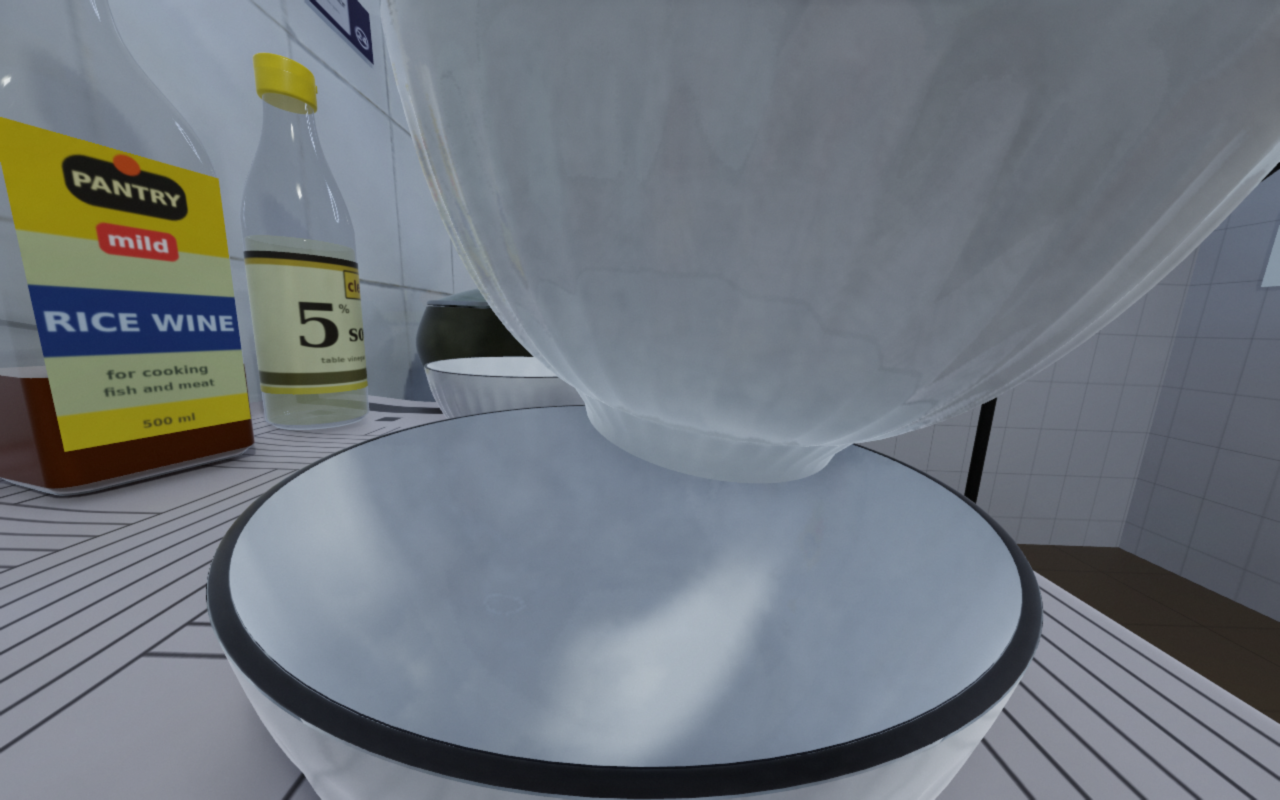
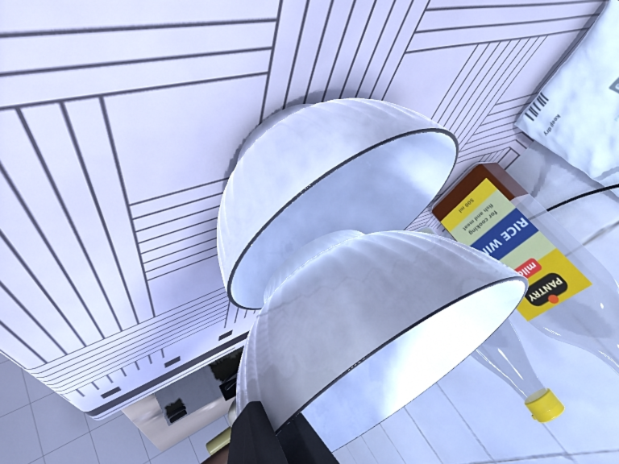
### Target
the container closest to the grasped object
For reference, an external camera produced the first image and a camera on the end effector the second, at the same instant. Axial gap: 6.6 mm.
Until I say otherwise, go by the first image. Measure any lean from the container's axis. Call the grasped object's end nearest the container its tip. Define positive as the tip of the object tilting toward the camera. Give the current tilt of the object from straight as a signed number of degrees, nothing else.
-10

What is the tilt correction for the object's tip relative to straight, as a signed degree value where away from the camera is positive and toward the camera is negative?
-10°

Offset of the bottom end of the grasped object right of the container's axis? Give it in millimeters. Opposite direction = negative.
14.5

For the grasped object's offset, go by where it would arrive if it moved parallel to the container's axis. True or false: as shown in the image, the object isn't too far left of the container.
True

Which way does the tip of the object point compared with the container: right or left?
Left

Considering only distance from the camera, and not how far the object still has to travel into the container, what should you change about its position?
Move it closer to the camera
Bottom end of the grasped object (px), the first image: (705, 416)
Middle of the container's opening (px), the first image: (633, 462)
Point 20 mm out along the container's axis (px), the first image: (637, 360)
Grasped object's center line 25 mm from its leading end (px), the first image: (727, 306)
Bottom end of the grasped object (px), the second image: (319, 275)
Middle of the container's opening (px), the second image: (349, 234)
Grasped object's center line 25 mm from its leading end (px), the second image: (350, 320)
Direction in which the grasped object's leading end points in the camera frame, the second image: [-0.49, -0.67, 0.56]
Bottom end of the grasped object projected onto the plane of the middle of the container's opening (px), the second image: (311, 263)
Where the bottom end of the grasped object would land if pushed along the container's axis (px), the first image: (703, 444)

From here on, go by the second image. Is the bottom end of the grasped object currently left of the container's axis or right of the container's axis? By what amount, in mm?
21.1 mm left

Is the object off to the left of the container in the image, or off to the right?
It's off to the left.
